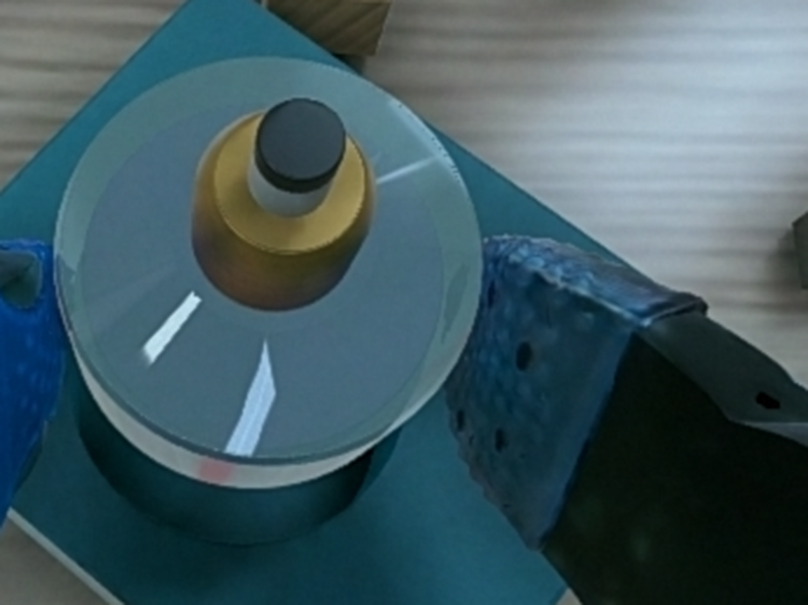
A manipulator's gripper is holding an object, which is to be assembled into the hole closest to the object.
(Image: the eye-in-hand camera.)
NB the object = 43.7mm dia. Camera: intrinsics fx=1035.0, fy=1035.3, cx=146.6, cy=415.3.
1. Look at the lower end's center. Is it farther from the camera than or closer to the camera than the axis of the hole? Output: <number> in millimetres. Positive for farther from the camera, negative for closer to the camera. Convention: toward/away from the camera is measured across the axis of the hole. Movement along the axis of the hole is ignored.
+3.8

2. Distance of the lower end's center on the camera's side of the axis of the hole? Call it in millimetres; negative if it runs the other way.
-3.8
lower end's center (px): (250, 310)

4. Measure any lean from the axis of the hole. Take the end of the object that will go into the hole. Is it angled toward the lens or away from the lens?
Away from the lens
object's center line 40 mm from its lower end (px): (289, 179)

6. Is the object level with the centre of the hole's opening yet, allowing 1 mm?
no
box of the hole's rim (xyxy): [69, 221, 407, 542]
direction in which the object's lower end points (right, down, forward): [0.02, 0.18, 0.98]
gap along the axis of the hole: 13.8 mm
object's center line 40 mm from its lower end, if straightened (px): (293, 136)
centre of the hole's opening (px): (237, 374)
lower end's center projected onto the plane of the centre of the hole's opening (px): (240, 348)
